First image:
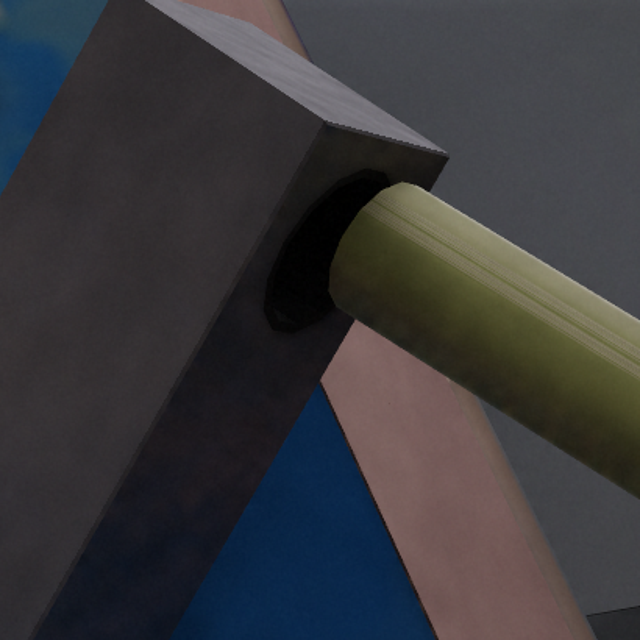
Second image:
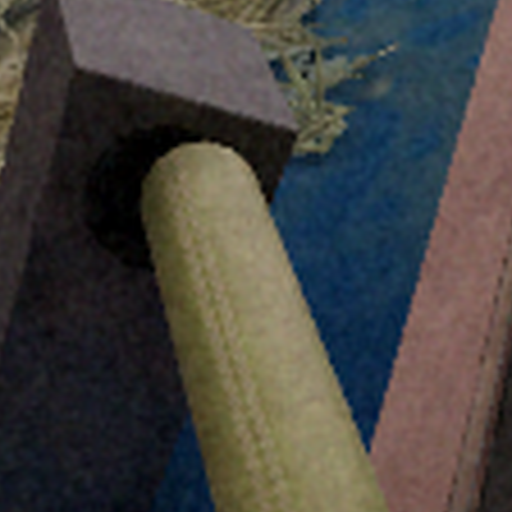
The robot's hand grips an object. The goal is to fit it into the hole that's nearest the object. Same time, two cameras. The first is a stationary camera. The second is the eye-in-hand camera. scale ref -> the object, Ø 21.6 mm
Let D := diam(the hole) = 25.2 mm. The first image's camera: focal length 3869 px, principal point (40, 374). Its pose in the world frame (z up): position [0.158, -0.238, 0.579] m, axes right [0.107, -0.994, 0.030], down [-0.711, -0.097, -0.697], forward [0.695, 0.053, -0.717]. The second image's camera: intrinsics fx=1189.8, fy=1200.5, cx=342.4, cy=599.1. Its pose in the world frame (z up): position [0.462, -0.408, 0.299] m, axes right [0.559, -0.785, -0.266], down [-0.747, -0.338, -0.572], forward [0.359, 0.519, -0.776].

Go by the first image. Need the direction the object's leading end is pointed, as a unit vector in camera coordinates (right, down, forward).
[-0.70, -0.48, 0.52]

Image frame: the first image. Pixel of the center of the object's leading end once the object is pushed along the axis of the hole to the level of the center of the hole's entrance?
(357, 233)

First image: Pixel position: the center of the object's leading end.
(377, 246)

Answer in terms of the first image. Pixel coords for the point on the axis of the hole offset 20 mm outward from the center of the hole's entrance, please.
(430, 321)

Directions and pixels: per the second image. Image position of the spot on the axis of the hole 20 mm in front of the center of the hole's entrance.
(182, 264)

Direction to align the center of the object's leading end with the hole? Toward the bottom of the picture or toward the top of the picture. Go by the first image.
Down

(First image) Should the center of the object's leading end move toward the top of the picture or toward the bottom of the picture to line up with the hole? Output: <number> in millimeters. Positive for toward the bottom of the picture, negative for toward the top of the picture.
+4.6

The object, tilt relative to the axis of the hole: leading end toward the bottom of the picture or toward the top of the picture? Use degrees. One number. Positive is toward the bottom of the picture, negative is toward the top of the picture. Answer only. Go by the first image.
+2

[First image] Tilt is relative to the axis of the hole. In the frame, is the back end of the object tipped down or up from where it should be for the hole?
up

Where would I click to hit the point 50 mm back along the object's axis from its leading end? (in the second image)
(252, 361)

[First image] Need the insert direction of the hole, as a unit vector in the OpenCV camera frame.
[-0.70, -0.52, 0.48]

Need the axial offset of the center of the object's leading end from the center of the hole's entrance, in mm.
3.9 mm

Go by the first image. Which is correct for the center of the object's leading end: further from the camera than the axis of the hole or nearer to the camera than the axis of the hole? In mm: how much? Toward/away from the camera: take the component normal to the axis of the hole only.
Further, 4.4 mm

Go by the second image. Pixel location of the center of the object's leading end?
(200, 201)

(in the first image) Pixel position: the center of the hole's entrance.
(329, 251)

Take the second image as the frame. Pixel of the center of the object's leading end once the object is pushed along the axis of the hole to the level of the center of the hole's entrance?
(196, 189)

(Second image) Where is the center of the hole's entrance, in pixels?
(163, 201)
